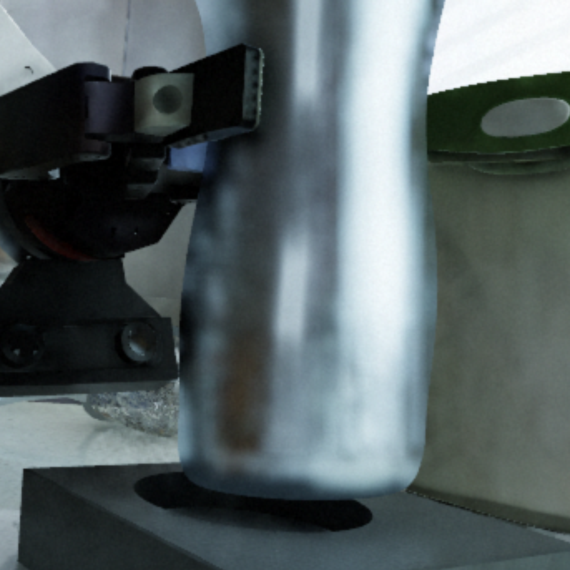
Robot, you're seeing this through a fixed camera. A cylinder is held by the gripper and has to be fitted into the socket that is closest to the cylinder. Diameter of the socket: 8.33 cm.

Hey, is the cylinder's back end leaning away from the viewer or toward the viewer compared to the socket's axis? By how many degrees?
Away, 2 degrees
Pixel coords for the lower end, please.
(294, 482)
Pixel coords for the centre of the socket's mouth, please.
(250, 497)
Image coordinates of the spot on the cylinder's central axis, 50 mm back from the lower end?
(302, 336)
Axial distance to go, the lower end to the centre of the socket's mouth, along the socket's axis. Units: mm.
7.2 mm
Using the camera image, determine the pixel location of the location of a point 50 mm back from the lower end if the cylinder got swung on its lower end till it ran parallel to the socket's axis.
(317, 336)
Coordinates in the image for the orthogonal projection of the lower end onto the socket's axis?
(253, 478)
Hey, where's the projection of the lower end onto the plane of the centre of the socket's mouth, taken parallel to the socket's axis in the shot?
(291, 501)
